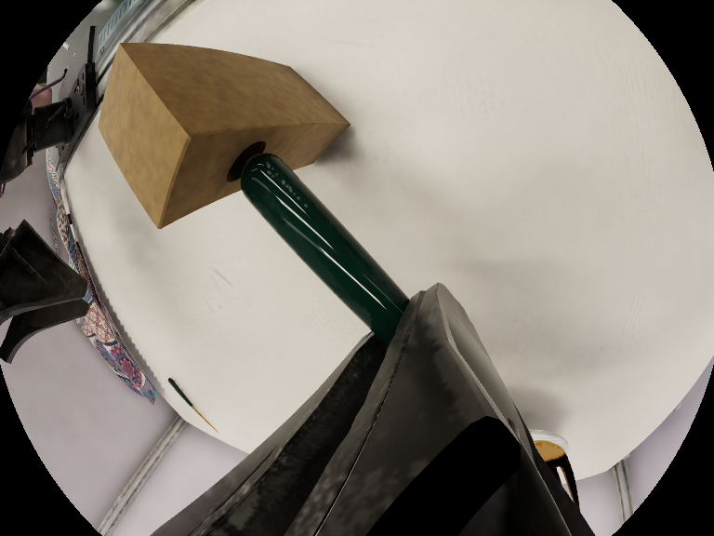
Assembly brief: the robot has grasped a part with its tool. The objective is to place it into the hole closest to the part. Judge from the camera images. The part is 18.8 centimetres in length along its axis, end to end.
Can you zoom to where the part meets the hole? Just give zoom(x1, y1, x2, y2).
zoom(180, 80, 380, 280)
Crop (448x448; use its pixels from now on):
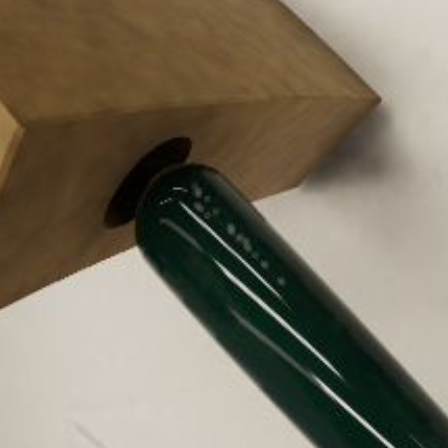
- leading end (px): (156, 189)
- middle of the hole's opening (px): (147, 183)
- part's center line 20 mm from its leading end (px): (257, 299)
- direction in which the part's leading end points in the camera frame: [-0.68, -0.73, 0.01]
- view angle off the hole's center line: 67°
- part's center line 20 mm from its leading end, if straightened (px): (261, 306)
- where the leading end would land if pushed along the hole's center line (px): (148, 180)

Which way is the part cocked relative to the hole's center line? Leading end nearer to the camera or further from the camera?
further
